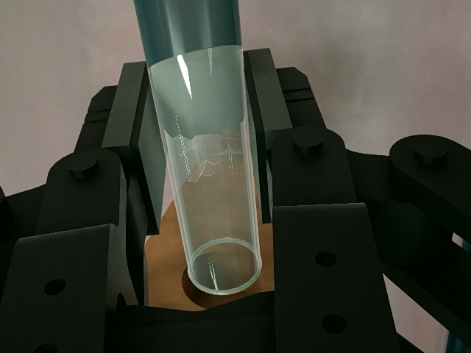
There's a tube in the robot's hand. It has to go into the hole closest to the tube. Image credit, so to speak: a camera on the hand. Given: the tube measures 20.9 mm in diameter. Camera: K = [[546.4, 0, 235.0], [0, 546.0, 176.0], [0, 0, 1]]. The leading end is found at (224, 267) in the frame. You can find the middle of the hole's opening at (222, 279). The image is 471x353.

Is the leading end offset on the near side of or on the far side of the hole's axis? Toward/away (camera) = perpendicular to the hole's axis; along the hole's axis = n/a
Near side

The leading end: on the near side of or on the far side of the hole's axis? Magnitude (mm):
2 mm to the near side

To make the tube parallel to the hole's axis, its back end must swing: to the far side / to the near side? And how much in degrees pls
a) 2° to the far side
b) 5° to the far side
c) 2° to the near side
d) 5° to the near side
a

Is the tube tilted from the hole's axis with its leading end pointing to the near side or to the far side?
Far side
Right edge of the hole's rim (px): (263, 279)
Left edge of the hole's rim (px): (181, 278)
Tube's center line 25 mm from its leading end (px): (215, 199)
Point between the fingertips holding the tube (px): (202, 106)
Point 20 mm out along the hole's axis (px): (223, 227)
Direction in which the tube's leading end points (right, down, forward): [0.09, 0.79, 0.61]
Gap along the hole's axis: 7 mm
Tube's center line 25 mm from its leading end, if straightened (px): (226, 196)
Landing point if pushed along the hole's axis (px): (224, 284)
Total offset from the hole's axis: 2 mm
